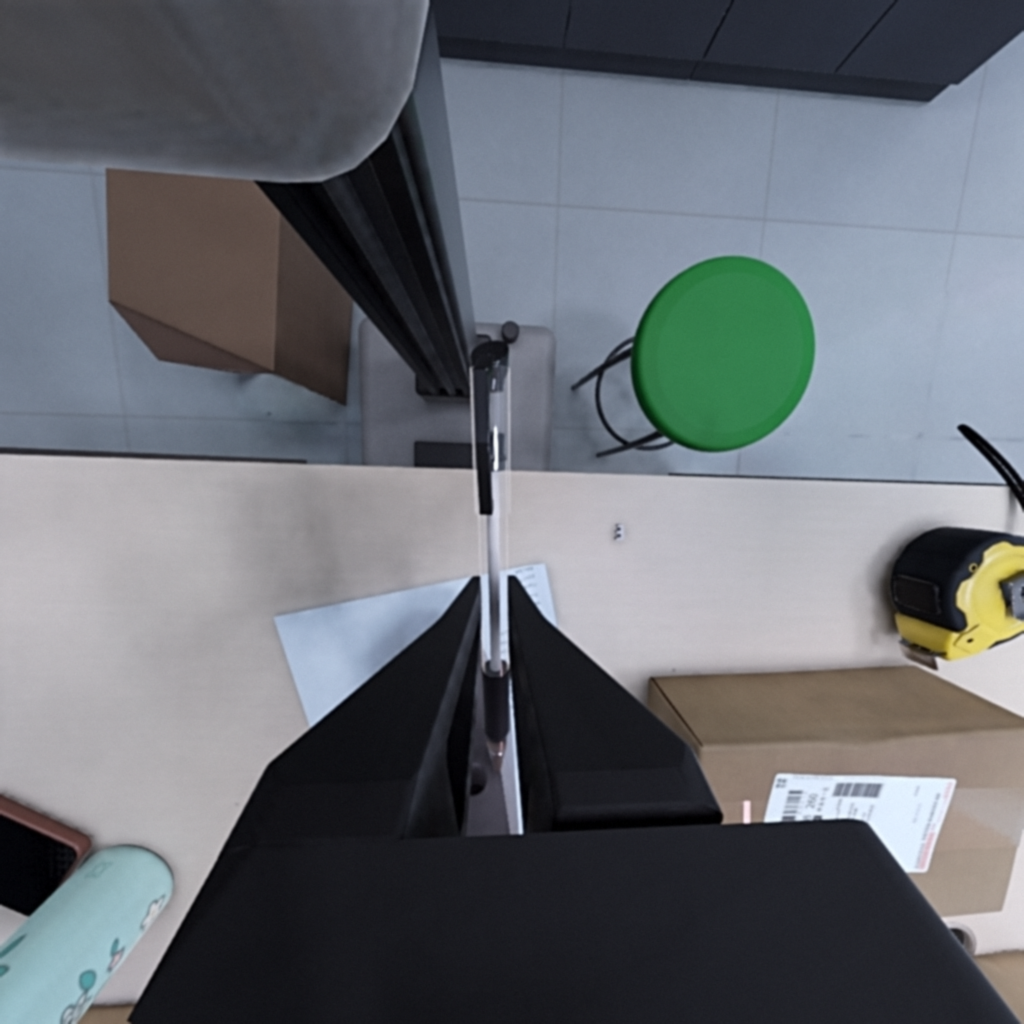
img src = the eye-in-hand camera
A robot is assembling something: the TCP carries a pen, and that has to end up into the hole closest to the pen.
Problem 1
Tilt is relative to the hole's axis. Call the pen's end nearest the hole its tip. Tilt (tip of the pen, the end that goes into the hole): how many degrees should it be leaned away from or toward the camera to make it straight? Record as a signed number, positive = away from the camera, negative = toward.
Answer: 13°

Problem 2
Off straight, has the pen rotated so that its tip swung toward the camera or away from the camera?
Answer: Toward the camera

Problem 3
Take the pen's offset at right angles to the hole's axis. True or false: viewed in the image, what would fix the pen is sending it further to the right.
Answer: False

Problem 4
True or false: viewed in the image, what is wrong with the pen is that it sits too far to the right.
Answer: True

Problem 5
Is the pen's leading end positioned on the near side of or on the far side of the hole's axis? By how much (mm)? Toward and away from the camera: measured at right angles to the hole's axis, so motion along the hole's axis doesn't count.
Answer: 0 mm

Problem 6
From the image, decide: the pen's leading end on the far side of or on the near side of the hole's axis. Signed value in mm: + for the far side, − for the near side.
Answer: 0

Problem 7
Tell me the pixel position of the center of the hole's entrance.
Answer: (473, 778)

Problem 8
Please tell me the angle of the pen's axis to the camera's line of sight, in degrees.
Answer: 36°

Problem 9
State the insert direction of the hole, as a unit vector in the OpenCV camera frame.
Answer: [-0.03, 0.88, 0.47]
